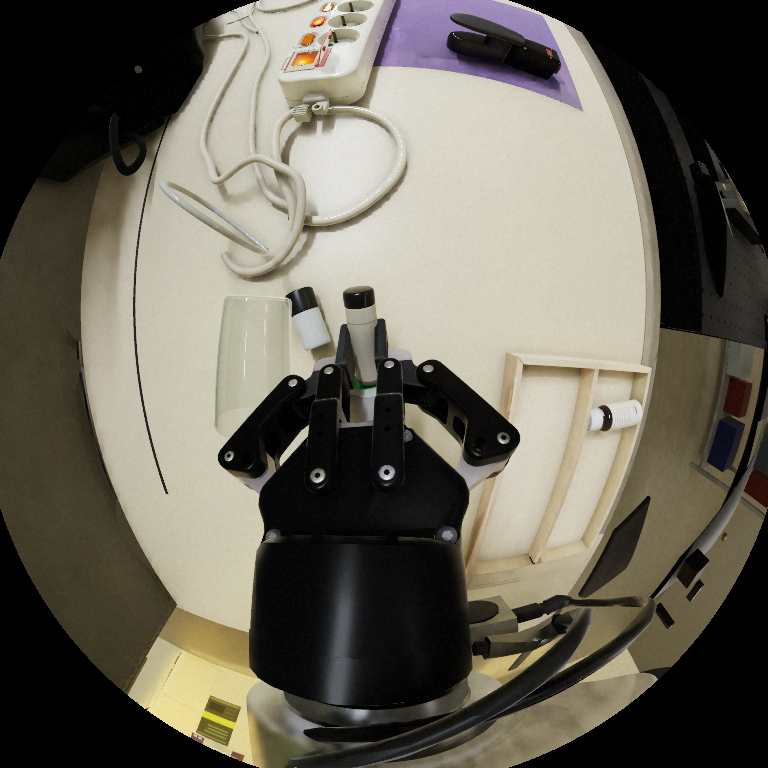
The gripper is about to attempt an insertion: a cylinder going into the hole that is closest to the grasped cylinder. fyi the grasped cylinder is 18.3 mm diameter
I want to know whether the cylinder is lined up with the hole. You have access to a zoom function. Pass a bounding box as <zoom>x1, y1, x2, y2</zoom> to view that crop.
<zoom>310, 260, 470, 420</zoom>
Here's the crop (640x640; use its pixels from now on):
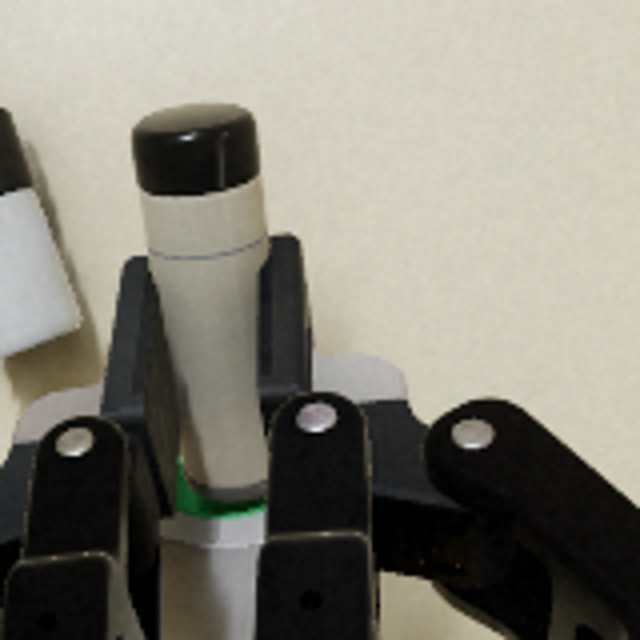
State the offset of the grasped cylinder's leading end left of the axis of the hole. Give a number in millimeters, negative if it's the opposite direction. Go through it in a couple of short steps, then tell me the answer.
Leading end at (239, 472), hole at (226, 480)
Gap along the axis ≈ 4.3 mm
Pushed straight in, it lands at (240, 494)
Its miss has a component of 13.0 px right
Scale that way ≈ 5.91 px/mm
Offset = 13.0 / 5.91 = 2.2 mm
So: -2.2
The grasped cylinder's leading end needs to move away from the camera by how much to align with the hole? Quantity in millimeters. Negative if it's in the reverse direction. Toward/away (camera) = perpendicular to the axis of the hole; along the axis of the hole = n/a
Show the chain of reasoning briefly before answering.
Leading end at (239, 472), hole at (226, 480)
Gap along the axis ≈ 4.3 mm
Pushed straight in, it lands at (240, 494)
Its miss has a component of 14.8 px toward the camera
Scale that way ≈ 3.05 px/mm
Offset = 14.8 / 3.05 = 4.9 mm
So: 4.9
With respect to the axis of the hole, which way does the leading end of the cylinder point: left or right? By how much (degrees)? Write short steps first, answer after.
Leading end at (239, 472)
50 mm back along its center line: (200, 183)
If it were straight, that would be at (218, 177)
The difference has a component of 18.7 px left
At about 6.89 px/mm, that's 18.7 / 6.89 = 2.7 mm
Its back end leans asin(2.7 / 50) = 3° that way, so its leading end points right
So: 3° right
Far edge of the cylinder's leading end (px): (236, 443)
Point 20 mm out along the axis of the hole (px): (218, 375)
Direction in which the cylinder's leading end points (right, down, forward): [0.09, 0.82, 0.56]
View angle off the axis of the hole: 59°
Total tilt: 4°
